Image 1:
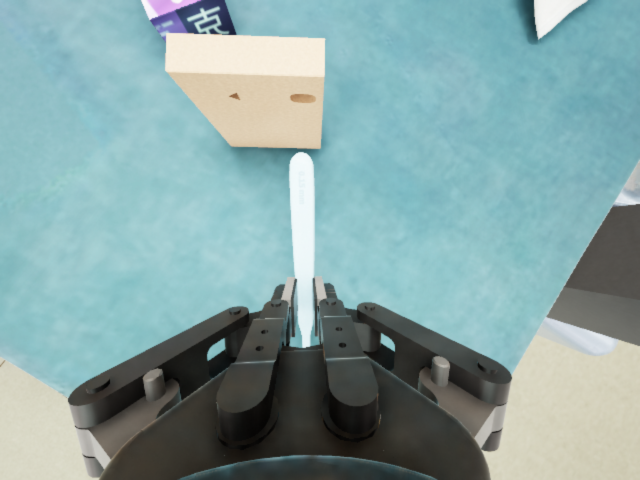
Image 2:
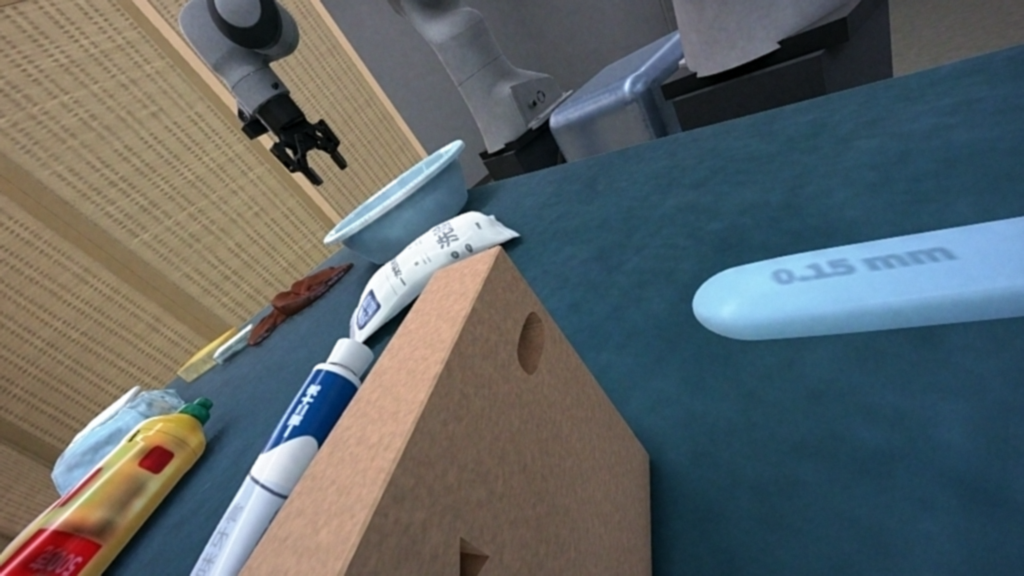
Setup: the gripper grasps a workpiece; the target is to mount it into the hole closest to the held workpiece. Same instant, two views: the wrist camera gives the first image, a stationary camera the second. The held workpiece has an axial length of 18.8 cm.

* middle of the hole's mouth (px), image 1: (303, 98)
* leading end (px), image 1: (301, 152)
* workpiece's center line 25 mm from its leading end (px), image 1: (301, 193)
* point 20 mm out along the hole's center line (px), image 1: (302, 130)
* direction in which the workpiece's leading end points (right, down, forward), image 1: [0.01, -0.99, -0.15]
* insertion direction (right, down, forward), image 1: [0.02, -1.00, 0.02]
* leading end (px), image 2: (692, 308)
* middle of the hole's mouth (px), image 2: (532, 341)
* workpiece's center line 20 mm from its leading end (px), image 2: (838, 292)
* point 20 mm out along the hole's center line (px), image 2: (618, 322)
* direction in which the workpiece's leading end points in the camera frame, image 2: [-0.89, 0.15, 0.43]
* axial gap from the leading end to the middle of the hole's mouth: 33.4 mm
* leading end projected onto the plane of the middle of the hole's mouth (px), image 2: (532, 344)
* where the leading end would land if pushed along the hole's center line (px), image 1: (302, 98)
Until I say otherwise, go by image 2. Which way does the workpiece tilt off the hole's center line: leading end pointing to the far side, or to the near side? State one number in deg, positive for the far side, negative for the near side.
-7
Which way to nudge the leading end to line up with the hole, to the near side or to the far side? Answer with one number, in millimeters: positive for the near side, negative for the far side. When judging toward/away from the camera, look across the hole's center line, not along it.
0.0
